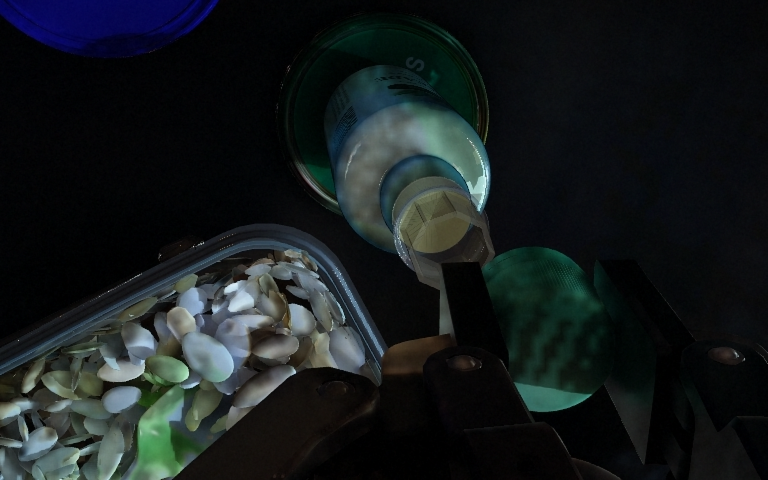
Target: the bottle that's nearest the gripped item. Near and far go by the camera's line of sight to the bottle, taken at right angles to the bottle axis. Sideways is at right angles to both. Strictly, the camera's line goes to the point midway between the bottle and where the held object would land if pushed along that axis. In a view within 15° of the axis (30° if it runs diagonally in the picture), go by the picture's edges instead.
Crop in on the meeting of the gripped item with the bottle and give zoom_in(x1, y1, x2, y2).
zoom_in(360, 80, 670, 390)
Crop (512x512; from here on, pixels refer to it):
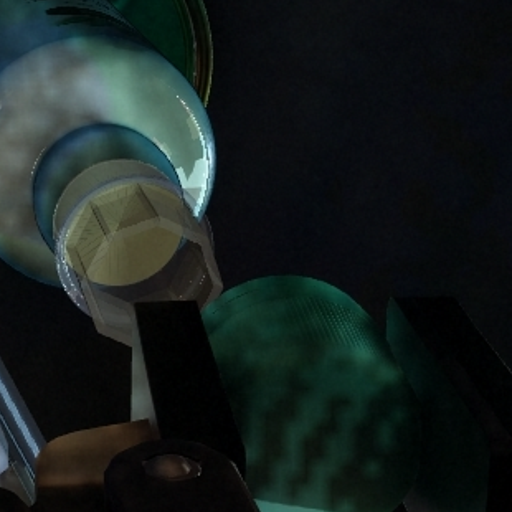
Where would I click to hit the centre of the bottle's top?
[152, 285]
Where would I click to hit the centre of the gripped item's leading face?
[278, 369]
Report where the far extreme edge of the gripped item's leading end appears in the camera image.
[324, 448]
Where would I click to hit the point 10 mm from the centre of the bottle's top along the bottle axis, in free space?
[165, 310]
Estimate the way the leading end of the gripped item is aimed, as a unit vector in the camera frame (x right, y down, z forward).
[-0.03, -0.36, 0.93]
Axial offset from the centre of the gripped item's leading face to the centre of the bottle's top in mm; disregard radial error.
34.9 mm
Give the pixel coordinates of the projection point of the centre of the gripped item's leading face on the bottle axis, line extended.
[203, 382]
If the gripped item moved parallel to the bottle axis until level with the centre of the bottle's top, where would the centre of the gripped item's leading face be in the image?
[215, 275]
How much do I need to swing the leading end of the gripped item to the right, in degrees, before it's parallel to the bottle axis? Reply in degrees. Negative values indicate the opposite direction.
-5
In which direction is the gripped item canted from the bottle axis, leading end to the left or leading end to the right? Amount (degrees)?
Right, 5°
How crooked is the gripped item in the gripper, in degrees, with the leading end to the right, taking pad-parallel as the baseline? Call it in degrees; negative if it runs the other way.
0
